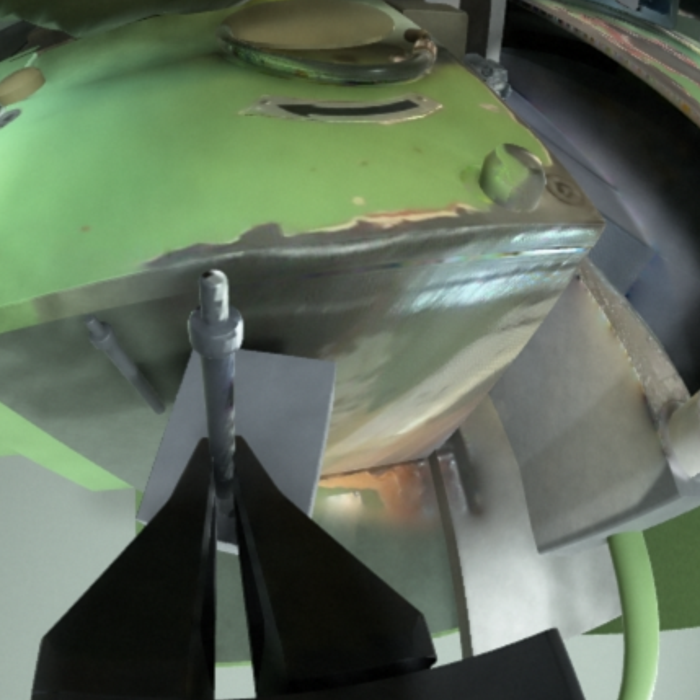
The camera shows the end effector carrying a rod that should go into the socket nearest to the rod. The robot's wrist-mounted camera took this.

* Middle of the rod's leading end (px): (224, 491)
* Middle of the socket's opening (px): (230, 505)
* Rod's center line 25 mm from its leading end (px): (222, 451)
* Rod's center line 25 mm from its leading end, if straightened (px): (205, 463)
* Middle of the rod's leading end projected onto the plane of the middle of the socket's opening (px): (228, 497)
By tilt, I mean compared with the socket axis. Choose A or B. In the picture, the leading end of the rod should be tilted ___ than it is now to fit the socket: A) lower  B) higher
B
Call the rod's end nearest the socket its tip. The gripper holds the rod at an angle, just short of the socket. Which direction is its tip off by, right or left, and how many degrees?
Left, 9 degrees
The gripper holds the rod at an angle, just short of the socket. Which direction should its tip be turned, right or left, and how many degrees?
Right, 9 degrees
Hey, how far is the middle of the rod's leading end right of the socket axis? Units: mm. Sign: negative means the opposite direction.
-0.5
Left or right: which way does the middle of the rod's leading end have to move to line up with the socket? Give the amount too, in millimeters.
0.5 mm right
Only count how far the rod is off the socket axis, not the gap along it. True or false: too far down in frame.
False
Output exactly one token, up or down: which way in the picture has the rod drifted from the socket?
up
